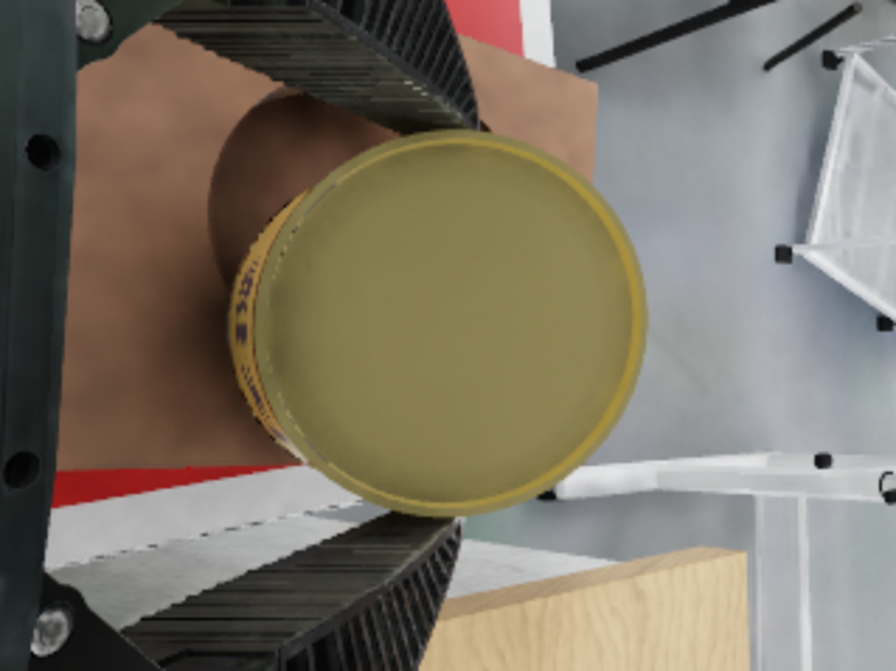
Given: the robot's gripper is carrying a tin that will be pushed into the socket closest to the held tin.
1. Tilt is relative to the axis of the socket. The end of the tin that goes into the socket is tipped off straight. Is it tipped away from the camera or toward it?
away
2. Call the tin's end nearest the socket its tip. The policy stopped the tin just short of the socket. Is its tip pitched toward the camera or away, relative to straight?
Its tip is pitched away from the camera.
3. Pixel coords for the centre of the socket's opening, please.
[392, 224]
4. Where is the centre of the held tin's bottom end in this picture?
[418, 321]
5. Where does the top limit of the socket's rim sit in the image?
[345, 67]
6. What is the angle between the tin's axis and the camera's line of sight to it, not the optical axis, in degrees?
15 deg
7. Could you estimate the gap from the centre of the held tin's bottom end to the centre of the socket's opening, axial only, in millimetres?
8.2 mm
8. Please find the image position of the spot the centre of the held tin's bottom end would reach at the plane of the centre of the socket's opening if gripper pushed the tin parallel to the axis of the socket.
[402, 324]
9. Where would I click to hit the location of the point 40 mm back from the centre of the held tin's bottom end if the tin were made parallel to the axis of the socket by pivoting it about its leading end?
[514, 305]
